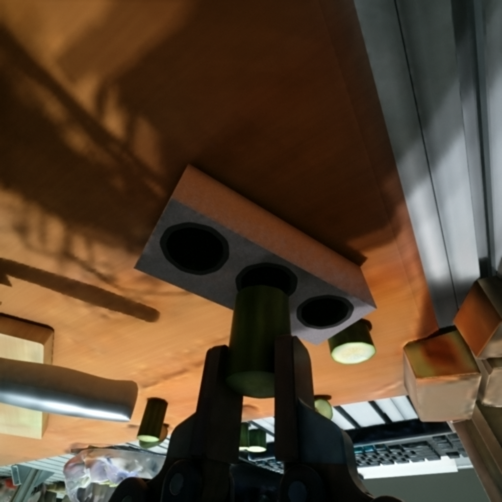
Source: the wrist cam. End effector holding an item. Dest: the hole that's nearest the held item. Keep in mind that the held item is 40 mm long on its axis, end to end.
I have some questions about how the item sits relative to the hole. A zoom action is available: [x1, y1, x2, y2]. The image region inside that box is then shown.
[180, 240, 350, 410]
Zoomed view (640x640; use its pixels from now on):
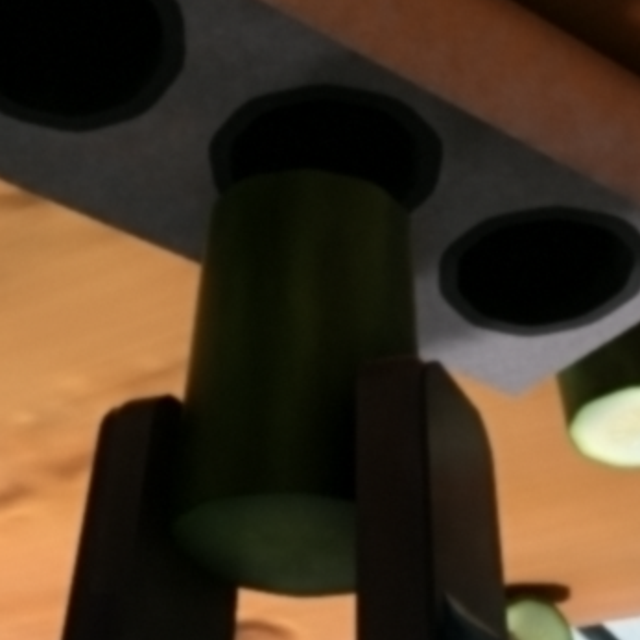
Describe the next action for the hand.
Move the item 0.0024 m right and 0.0022 m away from the camera. Then push it straight in.
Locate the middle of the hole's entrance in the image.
[325, 168]
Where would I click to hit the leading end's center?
[309, 234]
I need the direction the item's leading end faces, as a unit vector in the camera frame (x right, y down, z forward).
[0.06, -0.67, 0.74]
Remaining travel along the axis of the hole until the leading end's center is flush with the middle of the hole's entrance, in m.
0.0138 m
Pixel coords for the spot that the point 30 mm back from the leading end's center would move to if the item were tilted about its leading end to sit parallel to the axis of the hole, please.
[309, 451]
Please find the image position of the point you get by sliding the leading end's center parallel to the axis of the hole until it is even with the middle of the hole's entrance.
[308, 158]
